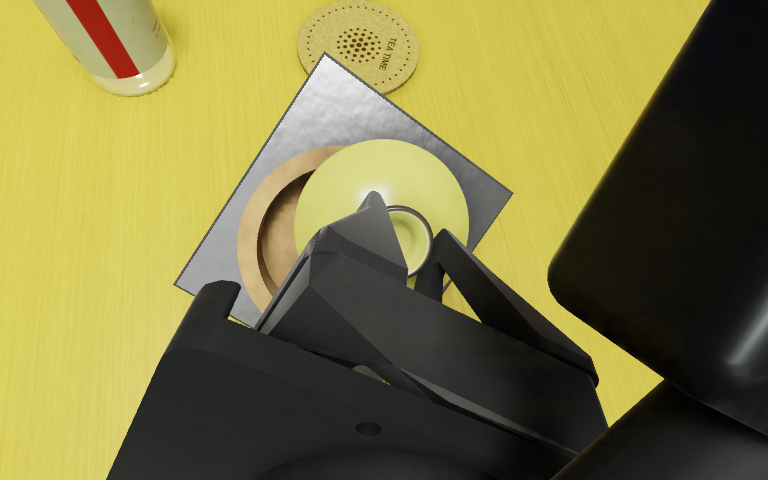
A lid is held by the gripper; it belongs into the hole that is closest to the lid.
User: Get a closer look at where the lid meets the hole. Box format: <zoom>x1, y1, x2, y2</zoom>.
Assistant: <zoom>190, 30, 560, 400</zoom>
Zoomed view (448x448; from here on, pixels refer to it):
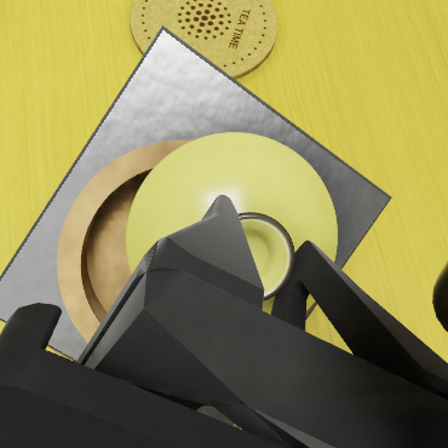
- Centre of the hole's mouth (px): x=186, y=266
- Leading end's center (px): x=234, y=241
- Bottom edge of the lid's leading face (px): x=234, y=342
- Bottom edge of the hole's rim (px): x=187, y=363
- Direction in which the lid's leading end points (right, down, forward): [-0.15, -0.19, 0.97]
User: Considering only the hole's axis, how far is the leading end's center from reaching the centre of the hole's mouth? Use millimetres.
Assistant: Can't tell exactly from nearly end-on: roughly 0 to 17 mm. A side view would settle it.
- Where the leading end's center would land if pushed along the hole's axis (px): x=229, y=235
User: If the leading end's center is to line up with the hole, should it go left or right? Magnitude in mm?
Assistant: 17 mm left
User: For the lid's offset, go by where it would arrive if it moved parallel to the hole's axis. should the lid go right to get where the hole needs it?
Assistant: no
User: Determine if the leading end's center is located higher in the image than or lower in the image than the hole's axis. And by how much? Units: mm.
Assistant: 12 mm higher
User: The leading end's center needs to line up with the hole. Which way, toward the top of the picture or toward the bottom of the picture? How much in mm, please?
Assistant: 12 mm down
